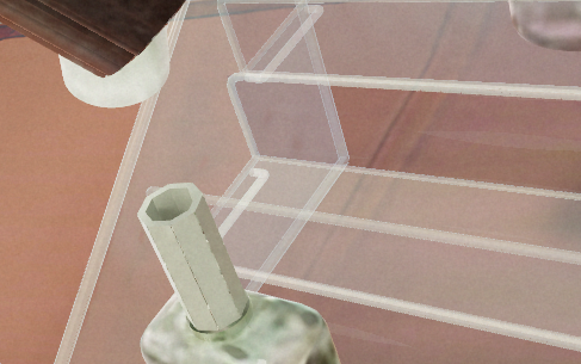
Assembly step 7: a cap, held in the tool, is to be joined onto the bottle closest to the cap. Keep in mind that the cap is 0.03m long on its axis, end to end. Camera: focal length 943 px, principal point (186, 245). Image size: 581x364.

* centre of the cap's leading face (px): (116, 69)
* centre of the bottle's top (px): (169, 204)
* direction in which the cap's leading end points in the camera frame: [0.04, 0.59, 0.80]
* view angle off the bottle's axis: 55.5°
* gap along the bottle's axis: 31 mm
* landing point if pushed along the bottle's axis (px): (183, 219)
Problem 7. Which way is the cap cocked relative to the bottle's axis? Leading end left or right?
left
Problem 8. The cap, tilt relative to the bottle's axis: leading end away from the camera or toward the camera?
away
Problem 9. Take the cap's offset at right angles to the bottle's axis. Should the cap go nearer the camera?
No
